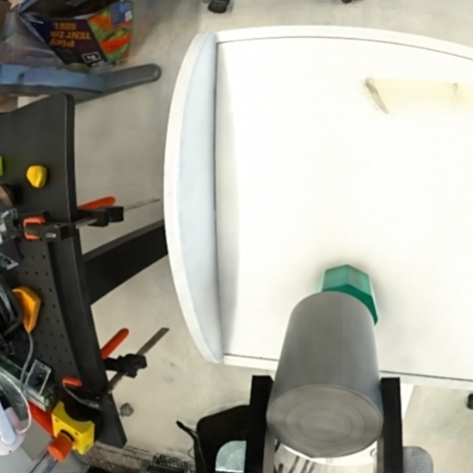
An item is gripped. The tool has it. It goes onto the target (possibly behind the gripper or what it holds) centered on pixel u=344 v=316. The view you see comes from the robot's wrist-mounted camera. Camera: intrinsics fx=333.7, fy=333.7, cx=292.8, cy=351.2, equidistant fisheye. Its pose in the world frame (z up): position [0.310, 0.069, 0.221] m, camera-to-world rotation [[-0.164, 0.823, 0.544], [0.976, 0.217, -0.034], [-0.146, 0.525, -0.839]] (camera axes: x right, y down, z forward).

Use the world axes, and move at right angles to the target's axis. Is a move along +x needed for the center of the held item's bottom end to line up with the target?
Yes
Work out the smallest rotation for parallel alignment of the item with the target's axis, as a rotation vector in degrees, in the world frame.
[2, -7, 0]
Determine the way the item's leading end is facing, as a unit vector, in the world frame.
[-0.13, -0.04, -0.99]
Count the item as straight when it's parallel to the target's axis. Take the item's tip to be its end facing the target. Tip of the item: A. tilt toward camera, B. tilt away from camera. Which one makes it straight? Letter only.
B
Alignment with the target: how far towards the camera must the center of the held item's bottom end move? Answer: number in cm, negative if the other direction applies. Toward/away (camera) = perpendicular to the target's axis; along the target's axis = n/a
-0.82
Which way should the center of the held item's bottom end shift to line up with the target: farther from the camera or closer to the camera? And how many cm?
Farther, 0.82 cm
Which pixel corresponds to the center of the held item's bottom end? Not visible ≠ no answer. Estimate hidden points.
[331, 327]
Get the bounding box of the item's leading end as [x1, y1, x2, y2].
[288, 290, 374, 360]
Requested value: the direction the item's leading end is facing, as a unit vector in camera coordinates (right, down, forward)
[0.12, -0.64, 0.76]
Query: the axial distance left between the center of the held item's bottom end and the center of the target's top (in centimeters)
3.09 cm
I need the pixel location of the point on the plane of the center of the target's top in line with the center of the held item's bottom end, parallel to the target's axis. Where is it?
[333, 303]
